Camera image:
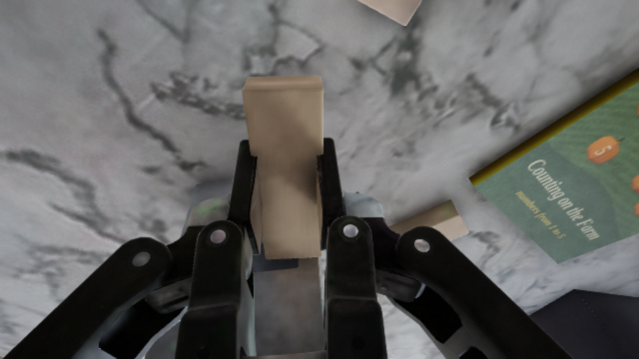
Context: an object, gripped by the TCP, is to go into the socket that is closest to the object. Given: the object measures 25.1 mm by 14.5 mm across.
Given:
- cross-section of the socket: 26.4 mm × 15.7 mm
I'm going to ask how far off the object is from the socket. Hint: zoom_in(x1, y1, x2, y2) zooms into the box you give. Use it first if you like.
zoom_in(110, 29, 440, 359)
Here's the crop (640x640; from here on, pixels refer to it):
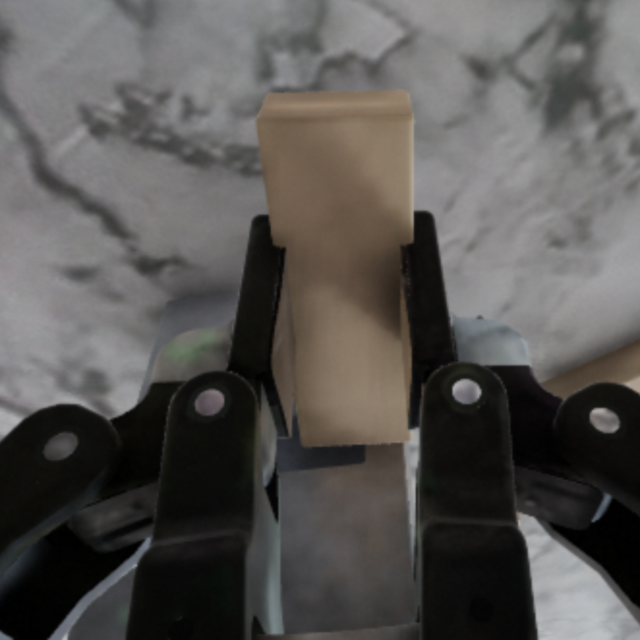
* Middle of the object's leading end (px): (357, 422)
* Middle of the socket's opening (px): (309, 440)
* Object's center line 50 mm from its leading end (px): (345, 235)
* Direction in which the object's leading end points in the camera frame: [0.00, 0.83, 0.56]
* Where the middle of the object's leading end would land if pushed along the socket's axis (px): (360, 433)
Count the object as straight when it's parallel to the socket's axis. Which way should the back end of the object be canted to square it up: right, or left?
It should be canted left.
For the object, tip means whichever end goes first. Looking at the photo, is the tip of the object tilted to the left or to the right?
To the left.
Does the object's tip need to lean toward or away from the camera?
It needs to lean away from the camera.
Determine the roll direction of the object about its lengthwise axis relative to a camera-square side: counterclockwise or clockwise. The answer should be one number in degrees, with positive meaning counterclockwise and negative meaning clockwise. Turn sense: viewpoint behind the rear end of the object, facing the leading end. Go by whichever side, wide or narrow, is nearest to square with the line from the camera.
-3
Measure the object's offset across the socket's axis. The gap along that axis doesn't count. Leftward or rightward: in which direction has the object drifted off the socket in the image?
Rightward
